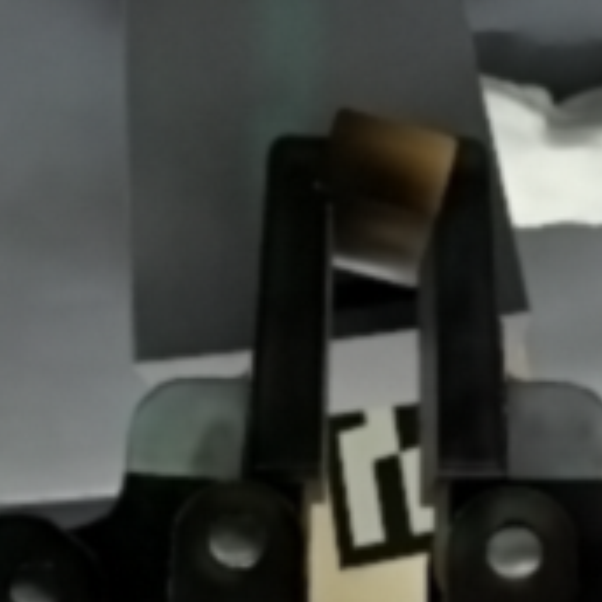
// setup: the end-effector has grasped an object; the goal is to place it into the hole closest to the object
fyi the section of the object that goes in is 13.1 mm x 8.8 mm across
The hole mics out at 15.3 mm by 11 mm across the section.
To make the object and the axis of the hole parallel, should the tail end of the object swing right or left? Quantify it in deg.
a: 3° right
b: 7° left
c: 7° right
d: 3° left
d
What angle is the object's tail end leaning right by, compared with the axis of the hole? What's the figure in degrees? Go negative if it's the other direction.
3
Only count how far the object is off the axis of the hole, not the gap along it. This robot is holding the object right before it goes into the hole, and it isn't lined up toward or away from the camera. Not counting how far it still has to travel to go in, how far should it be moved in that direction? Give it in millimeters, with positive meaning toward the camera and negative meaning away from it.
+2 mm
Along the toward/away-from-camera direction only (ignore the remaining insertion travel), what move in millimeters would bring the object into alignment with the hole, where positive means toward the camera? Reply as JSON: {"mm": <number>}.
{"mm": 2}
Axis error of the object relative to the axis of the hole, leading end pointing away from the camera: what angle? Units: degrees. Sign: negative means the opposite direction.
7
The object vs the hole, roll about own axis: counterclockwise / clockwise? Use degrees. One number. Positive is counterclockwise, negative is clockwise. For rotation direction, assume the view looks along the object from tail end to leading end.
-23
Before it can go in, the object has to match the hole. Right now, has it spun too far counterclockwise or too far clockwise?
clockwise
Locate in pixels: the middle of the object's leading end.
(377, 245)
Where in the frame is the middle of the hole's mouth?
(378, 265)
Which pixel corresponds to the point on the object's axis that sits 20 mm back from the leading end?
(384, 196)
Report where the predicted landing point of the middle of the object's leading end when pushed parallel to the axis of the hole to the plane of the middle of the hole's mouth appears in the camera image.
(378, 252)
